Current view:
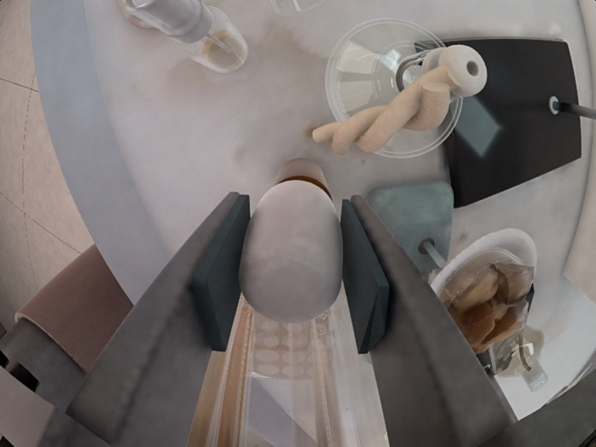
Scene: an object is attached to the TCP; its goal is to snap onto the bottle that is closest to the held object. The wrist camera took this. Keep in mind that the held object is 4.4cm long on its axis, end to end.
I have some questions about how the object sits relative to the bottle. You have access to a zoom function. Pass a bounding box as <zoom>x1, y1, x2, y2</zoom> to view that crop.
<zoom>200, 110, 430, 340</zoom>
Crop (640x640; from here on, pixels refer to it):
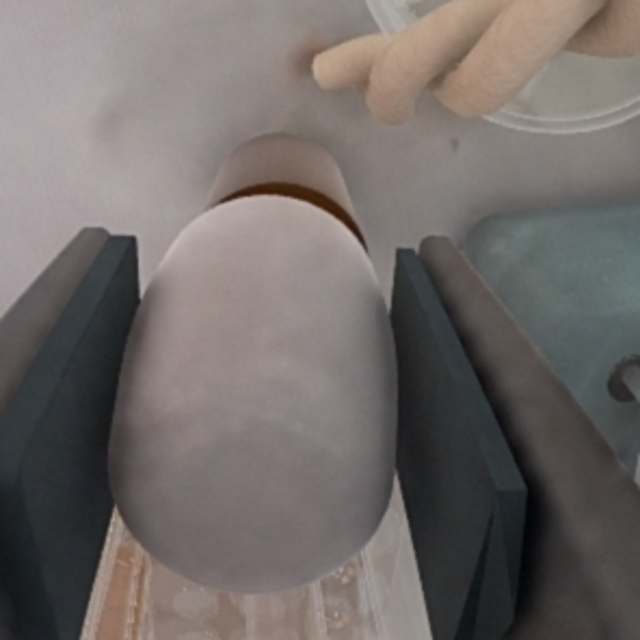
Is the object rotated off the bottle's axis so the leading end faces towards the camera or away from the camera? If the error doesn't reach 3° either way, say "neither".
neither
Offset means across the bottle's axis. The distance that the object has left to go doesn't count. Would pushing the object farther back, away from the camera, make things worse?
No
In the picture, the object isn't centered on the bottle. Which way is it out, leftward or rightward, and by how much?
Leftward, 1.7 mm
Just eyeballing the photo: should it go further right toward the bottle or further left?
It should go further right.
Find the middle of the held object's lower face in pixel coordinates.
x=267, y=302
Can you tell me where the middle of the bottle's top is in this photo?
x=278, y=279
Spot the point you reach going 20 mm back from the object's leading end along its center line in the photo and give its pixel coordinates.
x=260, y=372
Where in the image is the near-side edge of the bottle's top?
x=278, y=191
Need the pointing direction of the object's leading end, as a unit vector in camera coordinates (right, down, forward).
[0.03, -0.39, 0.92]
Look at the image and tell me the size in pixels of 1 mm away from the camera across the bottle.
5.6
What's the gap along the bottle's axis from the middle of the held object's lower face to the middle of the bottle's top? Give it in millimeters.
23.6 mm
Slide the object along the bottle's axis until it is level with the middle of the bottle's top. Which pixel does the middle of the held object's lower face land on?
x=268, y=247
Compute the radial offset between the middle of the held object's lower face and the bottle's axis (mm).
5.8
